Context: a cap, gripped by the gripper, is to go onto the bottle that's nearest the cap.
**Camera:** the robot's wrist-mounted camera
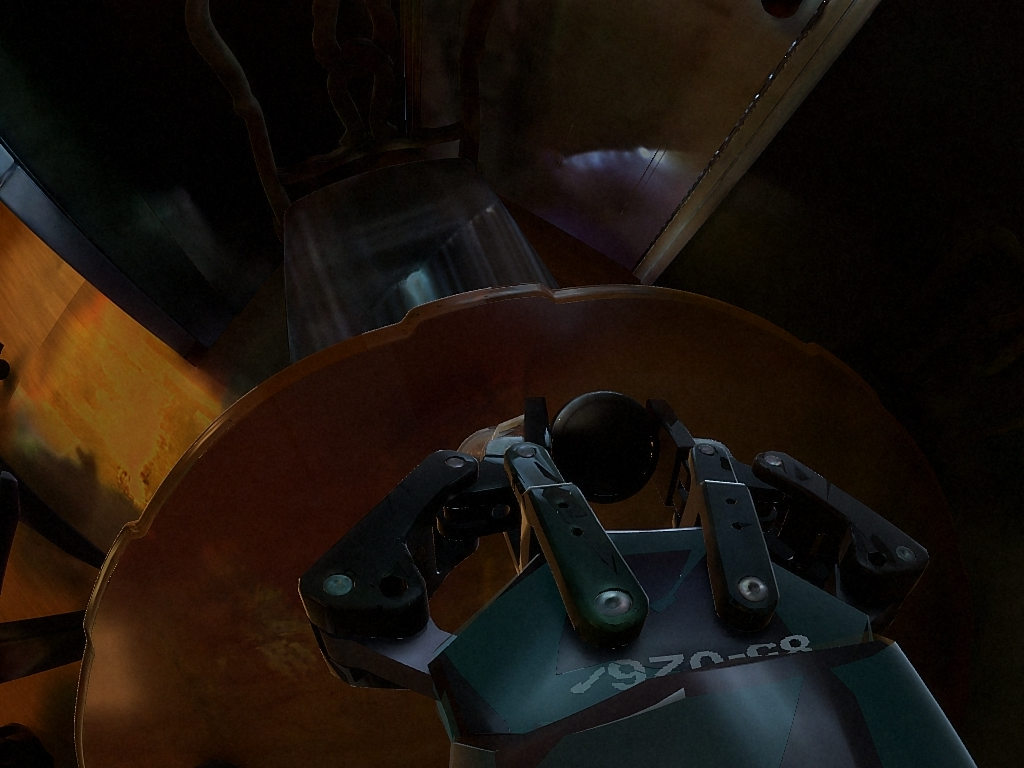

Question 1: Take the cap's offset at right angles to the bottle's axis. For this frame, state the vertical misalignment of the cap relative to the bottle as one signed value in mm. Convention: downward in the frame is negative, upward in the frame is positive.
-2 mm
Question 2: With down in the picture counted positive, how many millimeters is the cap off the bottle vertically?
2 mm
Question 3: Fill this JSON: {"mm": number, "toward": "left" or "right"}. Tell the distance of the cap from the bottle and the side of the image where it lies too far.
{"mm": 19, "toward": "right"}
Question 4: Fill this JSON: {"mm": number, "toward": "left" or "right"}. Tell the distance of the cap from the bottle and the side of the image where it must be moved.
{"mm": 19, "toward": "left"}
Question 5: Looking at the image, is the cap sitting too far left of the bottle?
No
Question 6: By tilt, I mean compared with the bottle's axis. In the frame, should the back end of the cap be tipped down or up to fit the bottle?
up
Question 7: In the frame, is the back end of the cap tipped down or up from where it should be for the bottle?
down
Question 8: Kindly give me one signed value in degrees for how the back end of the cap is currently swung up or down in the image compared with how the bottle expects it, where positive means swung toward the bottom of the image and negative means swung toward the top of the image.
+15°
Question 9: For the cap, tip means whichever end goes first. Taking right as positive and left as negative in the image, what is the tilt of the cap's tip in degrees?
7°
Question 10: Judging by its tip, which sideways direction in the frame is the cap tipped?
Right
